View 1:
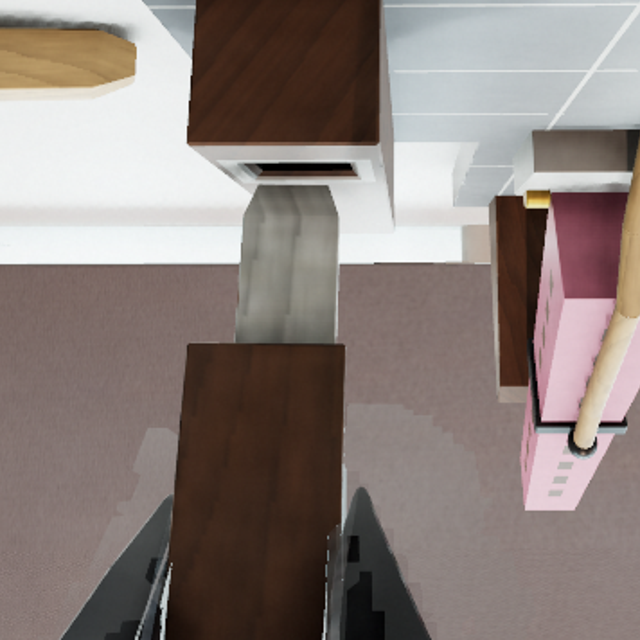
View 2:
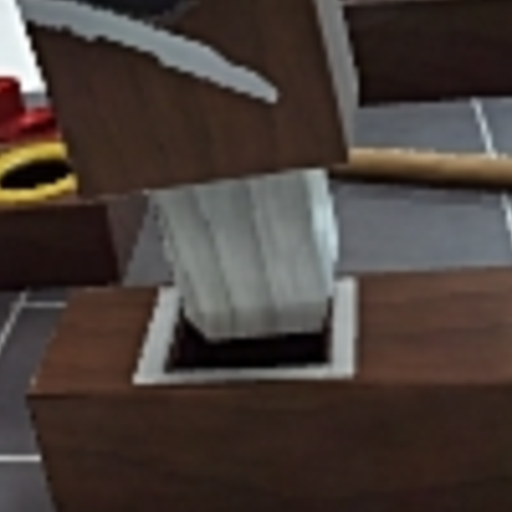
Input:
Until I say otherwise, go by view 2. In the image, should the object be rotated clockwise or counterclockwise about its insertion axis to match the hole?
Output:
counterclockwise
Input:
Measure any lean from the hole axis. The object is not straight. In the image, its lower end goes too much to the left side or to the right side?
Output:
right
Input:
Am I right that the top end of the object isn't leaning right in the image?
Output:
Yes
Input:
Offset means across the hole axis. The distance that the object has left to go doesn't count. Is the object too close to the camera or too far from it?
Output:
Too close
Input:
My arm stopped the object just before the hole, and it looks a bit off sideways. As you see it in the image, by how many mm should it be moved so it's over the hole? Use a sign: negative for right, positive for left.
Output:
+2 mm
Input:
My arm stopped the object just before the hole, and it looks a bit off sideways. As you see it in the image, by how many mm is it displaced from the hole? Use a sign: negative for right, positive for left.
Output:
-2 mm
